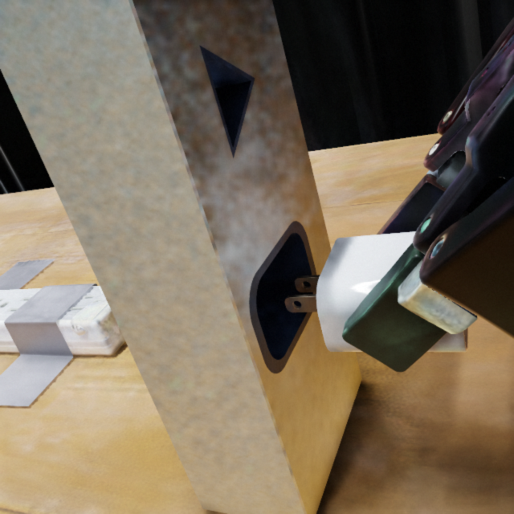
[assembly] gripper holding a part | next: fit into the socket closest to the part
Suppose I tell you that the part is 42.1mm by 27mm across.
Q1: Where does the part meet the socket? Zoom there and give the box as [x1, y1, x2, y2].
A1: [180, 220, 400, 440]
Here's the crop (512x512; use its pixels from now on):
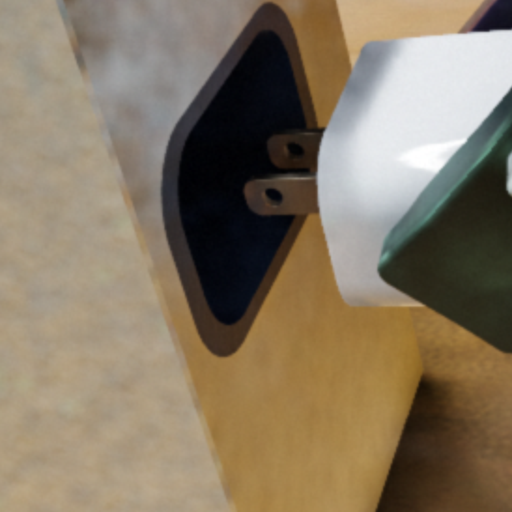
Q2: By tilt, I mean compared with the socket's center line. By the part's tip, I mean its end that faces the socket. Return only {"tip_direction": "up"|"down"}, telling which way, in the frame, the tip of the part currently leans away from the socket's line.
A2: {"tip_direction": "down"}
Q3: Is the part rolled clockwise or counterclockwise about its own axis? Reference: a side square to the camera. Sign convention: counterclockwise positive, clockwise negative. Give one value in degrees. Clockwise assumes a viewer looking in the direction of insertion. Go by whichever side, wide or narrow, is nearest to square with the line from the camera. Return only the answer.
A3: 31.8
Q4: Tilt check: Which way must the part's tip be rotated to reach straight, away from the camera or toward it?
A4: The tip must be rotated 3.4° away from the camera.
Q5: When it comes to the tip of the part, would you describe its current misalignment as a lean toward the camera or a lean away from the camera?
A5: Toward
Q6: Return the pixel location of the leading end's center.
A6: (258, 172)
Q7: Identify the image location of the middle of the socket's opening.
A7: (251, 170)
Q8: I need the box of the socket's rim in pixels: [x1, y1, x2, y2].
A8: [178, 30, 309, 325]
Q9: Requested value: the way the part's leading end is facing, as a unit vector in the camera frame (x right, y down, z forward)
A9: [-0.91, 0.07, 0.40]
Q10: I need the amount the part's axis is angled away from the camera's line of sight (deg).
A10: 69.7
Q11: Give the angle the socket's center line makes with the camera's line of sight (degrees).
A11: 66.0
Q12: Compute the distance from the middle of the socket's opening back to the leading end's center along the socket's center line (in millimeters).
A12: 1.0
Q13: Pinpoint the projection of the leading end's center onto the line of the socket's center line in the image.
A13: (257, 170)
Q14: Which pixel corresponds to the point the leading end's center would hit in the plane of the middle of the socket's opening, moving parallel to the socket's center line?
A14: (252, 172)
